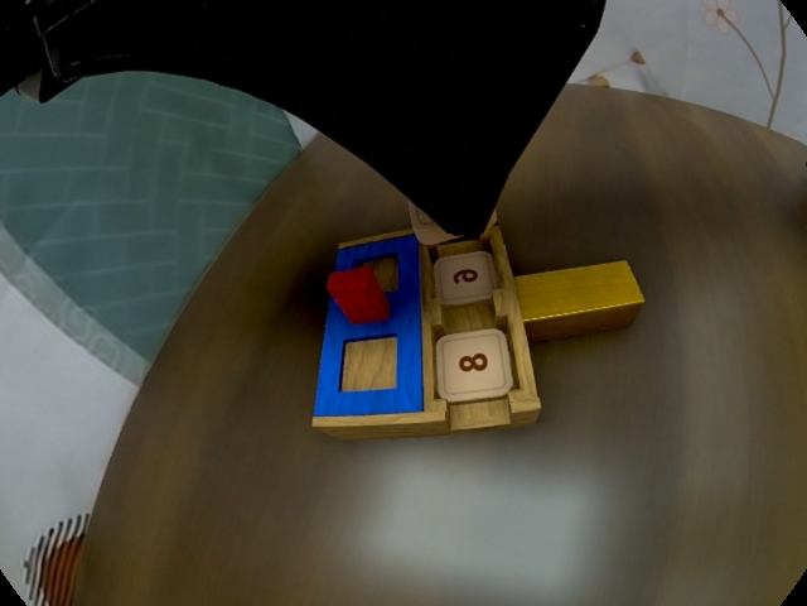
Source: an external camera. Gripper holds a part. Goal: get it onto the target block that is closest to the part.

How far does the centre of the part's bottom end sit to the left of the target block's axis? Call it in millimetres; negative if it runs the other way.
0
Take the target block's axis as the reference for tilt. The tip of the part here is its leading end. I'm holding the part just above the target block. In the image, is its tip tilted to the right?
Yes
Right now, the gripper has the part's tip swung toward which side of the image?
Right
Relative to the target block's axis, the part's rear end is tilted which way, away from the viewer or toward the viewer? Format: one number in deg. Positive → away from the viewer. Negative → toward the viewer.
-0.5
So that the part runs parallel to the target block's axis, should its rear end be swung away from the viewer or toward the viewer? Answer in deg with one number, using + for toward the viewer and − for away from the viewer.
-0.5
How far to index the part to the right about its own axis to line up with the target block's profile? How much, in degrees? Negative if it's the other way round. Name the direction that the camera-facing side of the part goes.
-5.3
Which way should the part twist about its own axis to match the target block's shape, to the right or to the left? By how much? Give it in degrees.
Left, 5.3 degrees
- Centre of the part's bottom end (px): (452, 211)
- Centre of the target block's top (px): (465, 276)
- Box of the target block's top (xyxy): [432, 248, 502, 307]
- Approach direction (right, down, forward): [0.26, 0.56, 0.79]
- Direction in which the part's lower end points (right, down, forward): [0.32, 0.54, 0.78]
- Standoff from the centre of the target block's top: 38 mm
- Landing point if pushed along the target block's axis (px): (464, 276)
